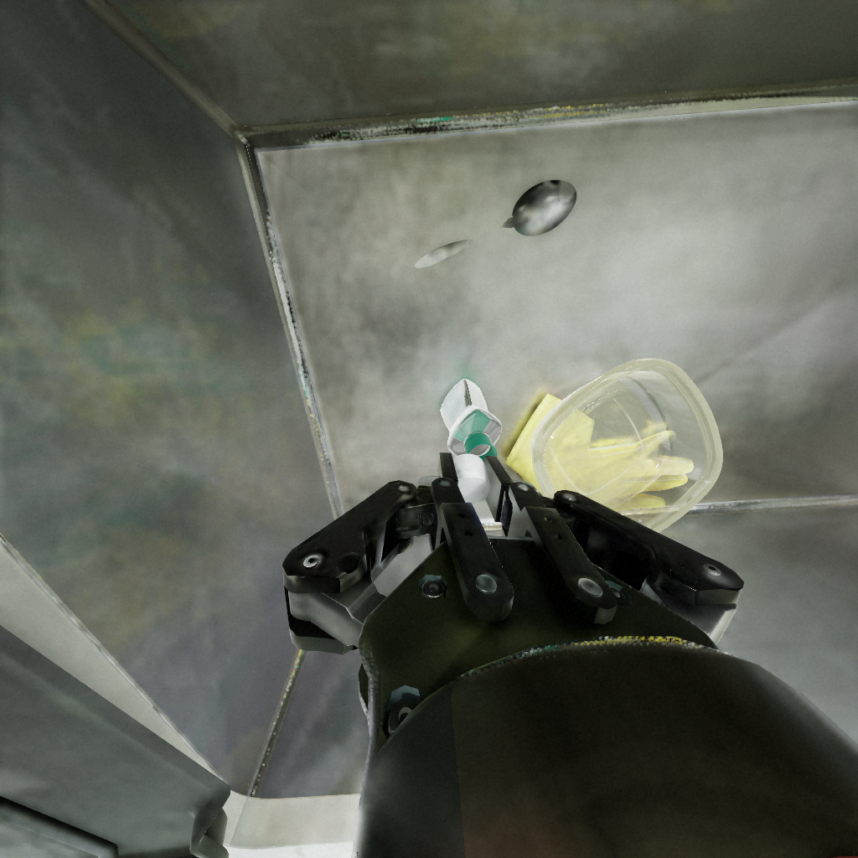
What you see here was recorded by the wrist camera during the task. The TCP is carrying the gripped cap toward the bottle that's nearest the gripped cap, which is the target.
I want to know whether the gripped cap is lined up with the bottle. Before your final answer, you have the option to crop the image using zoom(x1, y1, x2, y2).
zoom(410, 380, 550, 520)
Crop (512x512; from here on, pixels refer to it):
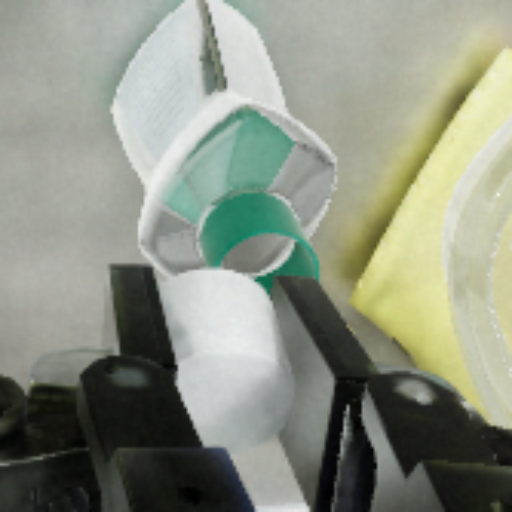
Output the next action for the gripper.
Swing the gripped cap's back end 3.0° to the right and 9.1° toward the viewer, pivoting on its leading end. Move the gripped cap 1.26 cm to the right and 0.91 cm away from the viewer. Then slide it straight on.
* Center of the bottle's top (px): x=265, y=277
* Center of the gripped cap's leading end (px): x=204, y=322
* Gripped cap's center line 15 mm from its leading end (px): x=217, y=389
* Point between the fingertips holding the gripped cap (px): x=200, y=335
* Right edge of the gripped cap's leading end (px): x=272, y=304
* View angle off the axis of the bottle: 31.7°
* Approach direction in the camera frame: [-0.02, -0.40, 0.91]
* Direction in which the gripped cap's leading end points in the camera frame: [-0.03, -0.55, 0.83]
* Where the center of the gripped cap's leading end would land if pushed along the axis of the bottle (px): x=186, y=258
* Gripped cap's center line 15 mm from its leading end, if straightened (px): x=218, y=376
